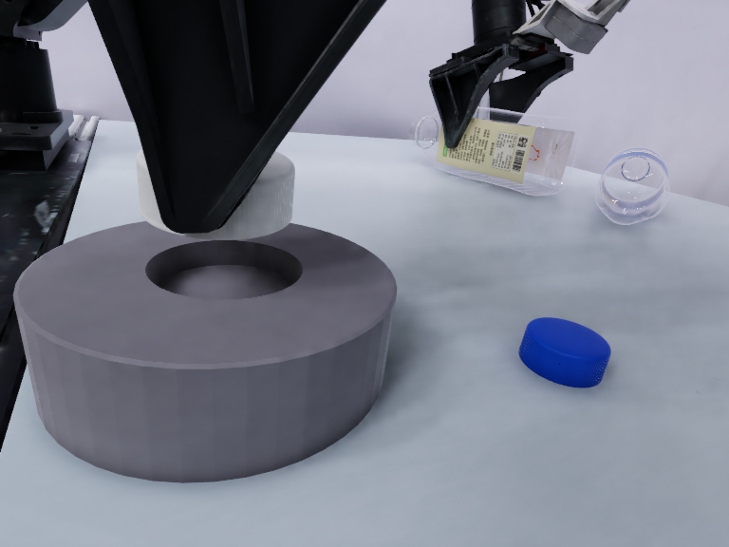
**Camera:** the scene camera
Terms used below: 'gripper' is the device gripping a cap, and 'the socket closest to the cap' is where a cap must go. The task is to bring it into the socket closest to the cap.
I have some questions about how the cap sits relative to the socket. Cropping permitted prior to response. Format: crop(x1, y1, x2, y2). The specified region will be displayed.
crop(20, 110, 360, 450)
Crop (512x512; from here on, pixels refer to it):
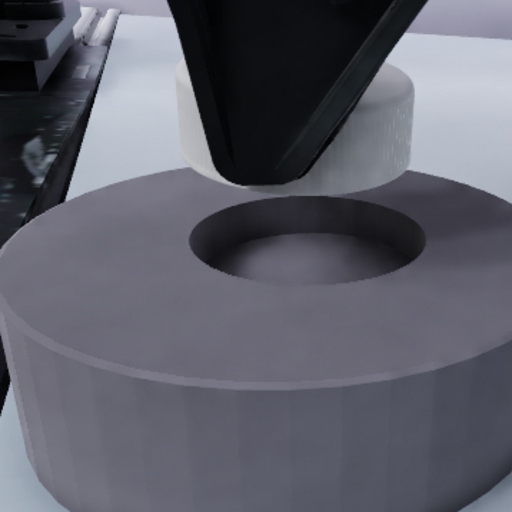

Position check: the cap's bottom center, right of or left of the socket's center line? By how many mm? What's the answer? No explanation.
left, 2.2 mm

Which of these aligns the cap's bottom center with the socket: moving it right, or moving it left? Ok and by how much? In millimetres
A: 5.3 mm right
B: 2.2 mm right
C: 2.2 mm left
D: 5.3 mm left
B

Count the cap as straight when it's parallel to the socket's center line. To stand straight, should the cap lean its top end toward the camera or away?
away

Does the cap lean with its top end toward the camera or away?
toward

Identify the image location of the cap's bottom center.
(301,149)

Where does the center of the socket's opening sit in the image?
(313,234)

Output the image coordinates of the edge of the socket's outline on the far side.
(312,195)

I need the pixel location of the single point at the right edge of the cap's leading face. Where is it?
(410,154)

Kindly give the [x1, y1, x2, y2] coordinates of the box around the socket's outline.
[189, 195, 425, 285]

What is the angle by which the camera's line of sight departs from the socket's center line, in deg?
67.0°

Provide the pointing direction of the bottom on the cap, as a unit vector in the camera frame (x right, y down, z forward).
[-0.15, 0.87, 0.47]

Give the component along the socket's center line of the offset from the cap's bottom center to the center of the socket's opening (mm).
17.9 mm

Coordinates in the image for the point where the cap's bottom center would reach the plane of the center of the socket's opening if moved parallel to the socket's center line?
(302,233)

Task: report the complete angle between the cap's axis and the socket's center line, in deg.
5.6°
